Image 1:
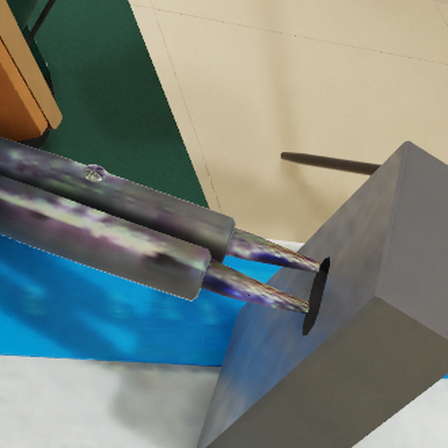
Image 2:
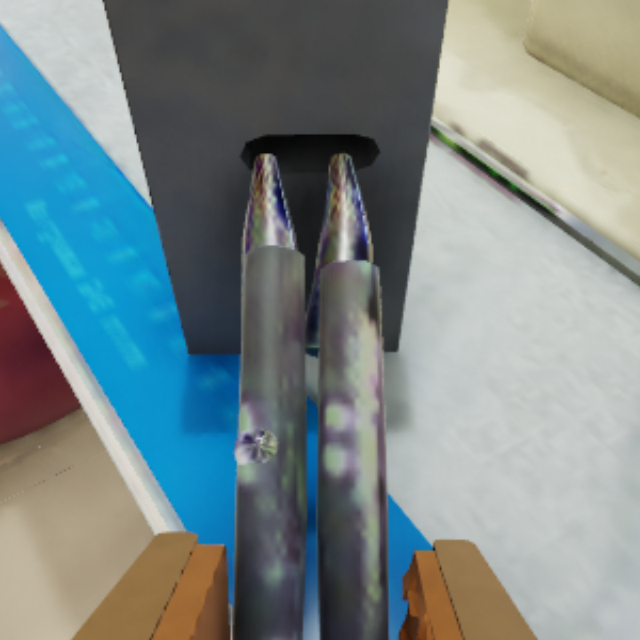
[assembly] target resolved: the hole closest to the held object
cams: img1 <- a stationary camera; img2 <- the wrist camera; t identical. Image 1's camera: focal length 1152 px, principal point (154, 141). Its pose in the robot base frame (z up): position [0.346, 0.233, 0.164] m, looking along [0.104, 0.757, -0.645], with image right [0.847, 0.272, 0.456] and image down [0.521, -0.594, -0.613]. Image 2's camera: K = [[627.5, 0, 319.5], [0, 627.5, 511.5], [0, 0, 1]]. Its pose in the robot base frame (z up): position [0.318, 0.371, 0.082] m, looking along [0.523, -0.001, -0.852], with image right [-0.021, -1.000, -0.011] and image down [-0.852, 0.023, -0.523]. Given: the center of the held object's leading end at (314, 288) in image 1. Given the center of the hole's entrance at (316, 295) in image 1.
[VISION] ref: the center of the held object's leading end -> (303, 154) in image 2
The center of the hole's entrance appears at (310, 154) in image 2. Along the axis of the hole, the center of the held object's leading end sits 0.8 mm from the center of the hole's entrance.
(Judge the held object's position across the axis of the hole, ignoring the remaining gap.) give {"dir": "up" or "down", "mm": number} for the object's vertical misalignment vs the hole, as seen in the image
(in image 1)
{"dir": "up", "mm": 0.9}
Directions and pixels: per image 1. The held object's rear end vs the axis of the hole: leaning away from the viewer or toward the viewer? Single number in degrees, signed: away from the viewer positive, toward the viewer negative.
13
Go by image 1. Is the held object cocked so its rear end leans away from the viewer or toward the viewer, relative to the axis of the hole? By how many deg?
13° away
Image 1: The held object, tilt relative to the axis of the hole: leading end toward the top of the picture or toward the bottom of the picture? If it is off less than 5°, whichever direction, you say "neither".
up
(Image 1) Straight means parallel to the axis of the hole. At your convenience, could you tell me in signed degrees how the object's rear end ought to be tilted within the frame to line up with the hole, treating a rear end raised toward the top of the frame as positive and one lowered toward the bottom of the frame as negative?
+13°
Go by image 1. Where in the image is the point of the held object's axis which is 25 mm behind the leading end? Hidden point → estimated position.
(174, 240)
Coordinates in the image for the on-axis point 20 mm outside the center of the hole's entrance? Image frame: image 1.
(215, 234)
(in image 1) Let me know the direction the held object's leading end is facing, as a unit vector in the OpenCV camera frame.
[0.94, 0.32, -0.11]
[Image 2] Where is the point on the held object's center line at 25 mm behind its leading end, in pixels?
(303, 326)
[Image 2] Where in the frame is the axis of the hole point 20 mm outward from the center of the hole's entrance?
(312, 250)
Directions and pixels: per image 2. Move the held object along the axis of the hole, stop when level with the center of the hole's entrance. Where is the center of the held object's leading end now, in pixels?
(303, 151)
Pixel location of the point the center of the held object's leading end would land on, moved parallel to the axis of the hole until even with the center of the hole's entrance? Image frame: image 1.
(318, 290)
